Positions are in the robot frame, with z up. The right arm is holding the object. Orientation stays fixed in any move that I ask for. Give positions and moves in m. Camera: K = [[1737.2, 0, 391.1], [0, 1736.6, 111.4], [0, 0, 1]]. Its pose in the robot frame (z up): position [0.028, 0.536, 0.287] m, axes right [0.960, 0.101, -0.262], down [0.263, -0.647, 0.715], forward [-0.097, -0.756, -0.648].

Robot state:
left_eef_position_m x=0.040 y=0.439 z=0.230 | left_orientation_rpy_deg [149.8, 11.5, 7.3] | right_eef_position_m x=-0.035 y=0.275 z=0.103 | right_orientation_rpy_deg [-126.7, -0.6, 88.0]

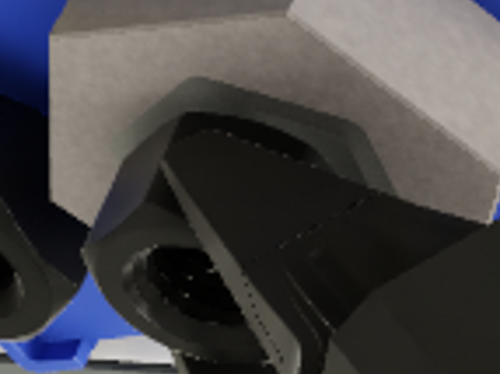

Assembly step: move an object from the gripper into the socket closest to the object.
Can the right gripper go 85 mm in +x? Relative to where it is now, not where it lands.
x=0.085 y=0.000 z=0.000

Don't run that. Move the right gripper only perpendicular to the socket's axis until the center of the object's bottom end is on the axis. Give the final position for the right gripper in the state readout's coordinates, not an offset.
x=-0.032 y=0.274 z=0.103
